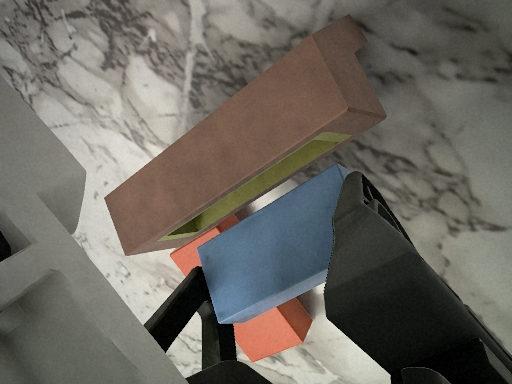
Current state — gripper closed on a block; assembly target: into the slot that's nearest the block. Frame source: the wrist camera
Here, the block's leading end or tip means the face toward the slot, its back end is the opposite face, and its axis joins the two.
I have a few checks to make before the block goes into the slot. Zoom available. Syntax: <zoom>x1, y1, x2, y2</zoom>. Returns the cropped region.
<zoom>120, 70, 410, 360</zoom>
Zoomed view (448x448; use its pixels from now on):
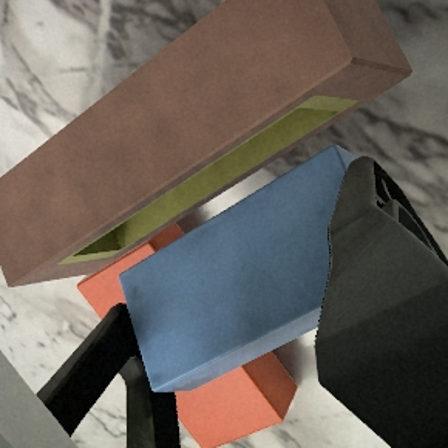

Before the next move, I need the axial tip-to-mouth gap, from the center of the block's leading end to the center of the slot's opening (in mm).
4.5 mm

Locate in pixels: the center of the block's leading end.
(235,218)

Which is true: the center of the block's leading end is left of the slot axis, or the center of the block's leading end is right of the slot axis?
right

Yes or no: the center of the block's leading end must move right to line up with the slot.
no

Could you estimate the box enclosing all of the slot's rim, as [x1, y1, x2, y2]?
[71, 107, 339, 256]

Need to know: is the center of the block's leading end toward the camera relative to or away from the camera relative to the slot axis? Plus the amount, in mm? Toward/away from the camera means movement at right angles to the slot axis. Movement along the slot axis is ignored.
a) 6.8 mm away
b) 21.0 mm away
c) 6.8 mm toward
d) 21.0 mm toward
b

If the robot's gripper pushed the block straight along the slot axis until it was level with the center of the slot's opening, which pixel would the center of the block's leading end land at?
(227,200)

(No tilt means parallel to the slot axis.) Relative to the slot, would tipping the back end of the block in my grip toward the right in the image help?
Yes

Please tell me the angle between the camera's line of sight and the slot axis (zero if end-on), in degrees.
76 degrees

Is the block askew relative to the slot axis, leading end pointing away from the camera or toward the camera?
away

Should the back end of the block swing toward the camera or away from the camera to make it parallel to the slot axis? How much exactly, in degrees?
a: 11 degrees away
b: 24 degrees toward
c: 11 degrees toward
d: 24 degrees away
a

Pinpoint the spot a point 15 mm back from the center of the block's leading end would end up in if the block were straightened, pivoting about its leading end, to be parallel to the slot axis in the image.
(263,280)

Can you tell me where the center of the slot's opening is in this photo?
(197,188)

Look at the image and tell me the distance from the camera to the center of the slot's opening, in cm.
16.4 cm

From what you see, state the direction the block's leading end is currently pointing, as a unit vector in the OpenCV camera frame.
[-0.31, -0.86, 0.41]

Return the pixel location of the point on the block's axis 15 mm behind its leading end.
(258,279)
